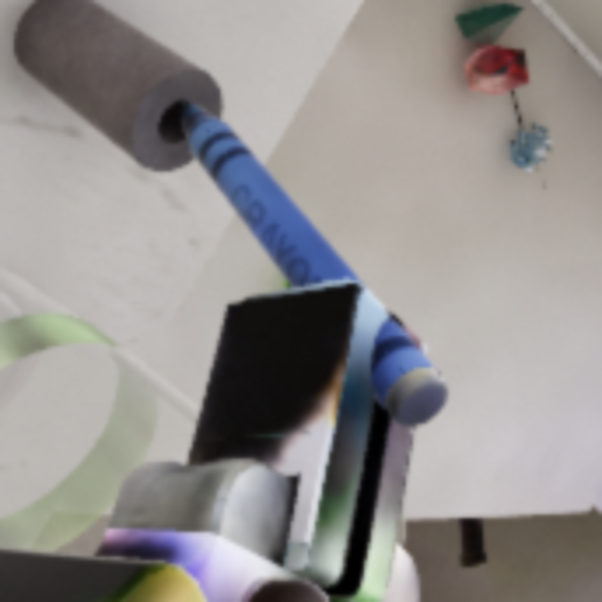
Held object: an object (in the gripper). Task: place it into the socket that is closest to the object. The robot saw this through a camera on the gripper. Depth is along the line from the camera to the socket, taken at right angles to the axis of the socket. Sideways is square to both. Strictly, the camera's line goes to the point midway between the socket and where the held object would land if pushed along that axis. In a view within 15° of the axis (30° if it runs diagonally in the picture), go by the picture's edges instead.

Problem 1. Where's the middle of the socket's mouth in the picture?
(178, 121)
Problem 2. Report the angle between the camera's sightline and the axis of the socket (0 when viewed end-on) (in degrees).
45.1°
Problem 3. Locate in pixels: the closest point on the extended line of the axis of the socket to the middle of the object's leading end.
(196, 134)
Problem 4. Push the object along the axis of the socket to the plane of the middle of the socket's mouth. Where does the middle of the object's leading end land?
(168, 97)
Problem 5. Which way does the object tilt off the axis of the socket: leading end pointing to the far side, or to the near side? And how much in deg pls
Far side, 14.4°
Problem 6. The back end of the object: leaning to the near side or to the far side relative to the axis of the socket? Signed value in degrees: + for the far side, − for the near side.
-14.4
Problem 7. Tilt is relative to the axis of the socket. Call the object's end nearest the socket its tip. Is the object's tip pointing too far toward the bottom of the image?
No
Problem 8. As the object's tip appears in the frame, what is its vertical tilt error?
Tip tilted up
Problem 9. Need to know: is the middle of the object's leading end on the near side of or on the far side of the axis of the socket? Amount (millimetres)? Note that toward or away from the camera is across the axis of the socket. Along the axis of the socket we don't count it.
Near side, 6 mm
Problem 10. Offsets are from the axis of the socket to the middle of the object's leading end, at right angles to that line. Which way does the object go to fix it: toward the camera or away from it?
Away from the camera, 6 mm.
